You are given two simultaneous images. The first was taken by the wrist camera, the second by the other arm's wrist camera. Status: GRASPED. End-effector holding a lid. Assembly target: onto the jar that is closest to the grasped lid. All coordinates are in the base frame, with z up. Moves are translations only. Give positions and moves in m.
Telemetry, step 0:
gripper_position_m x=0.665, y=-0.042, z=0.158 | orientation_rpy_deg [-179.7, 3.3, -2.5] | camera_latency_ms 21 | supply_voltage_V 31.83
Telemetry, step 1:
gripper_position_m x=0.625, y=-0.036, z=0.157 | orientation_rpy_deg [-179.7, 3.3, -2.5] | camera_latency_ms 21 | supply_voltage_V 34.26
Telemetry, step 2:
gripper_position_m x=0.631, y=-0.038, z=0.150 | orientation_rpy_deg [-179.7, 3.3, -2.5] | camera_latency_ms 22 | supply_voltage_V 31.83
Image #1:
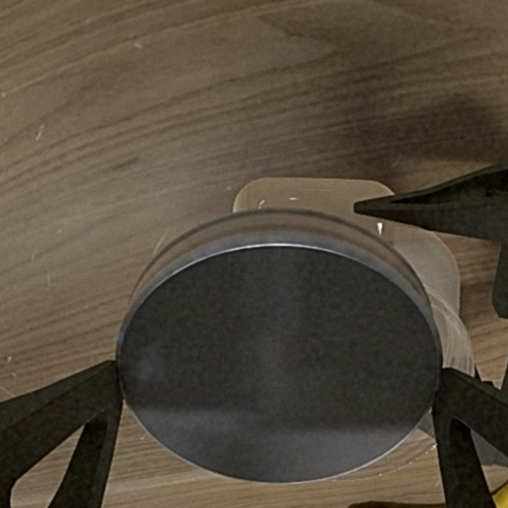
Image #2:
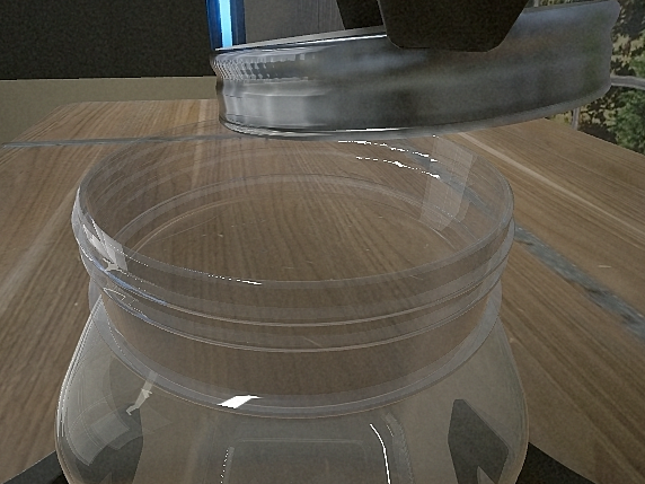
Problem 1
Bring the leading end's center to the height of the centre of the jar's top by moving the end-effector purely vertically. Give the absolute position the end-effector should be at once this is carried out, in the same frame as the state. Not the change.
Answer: x=0.631, y=-0.038, z=0.142
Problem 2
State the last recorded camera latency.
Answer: 22 ms
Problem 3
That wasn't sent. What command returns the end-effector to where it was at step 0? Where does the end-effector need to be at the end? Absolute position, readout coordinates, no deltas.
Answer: x=0.665, y=-0.042, z=0.158
